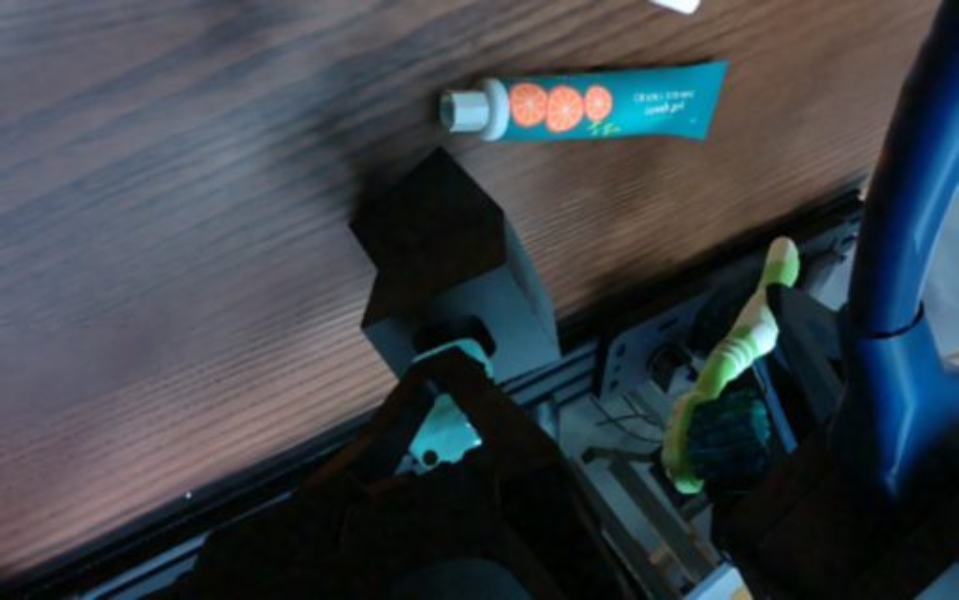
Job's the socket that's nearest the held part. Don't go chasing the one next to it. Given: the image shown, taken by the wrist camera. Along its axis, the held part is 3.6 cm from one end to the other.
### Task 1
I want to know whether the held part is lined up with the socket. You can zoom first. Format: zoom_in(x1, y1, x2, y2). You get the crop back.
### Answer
zoom_in(300, 280, 530, 510)
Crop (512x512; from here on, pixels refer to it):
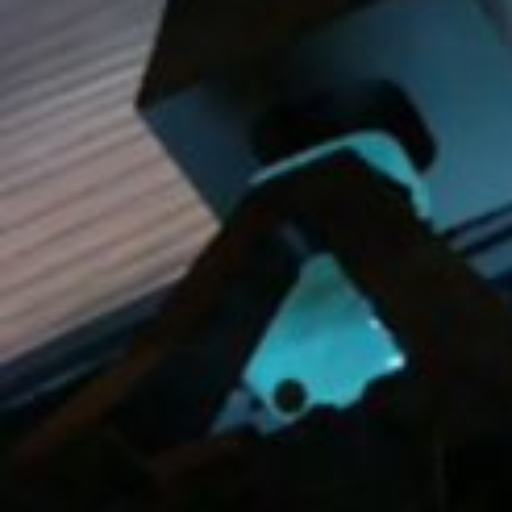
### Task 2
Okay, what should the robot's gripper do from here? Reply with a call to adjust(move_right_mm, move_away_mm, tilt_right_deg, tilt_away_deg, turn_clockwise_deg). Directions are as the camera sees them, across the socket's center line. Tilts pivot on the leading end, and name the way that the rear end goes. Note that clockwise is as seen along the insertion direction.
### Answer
adjust(0.2, -4.7, -1, 0, 0)
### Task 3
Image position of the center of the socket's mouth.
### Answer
(344, 147)
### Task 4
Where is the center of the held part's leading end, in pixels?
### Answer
(340, 183)
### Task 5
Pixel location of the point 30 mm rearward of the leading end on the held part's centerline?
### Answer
(332, 333)
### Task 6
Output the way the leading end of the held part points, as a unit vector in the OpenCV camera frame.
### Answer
[0.00, -0.52, 0.86]
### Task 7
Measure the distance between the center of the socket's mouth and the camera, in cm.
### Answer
18.9 cm
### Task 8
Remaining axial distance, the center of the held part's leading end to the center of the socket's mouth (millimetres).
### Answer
1.9 mm
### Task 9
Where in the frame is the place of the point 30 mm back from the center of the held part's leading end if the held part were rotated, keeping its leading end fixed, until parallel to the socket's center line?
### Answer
(329, 333)
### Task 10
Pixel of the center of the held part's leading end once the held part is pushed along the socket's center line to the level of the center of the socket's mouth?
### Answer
(341, 174)
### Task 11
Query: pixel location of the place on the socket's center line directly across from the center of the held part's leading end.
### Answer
(344, 155)
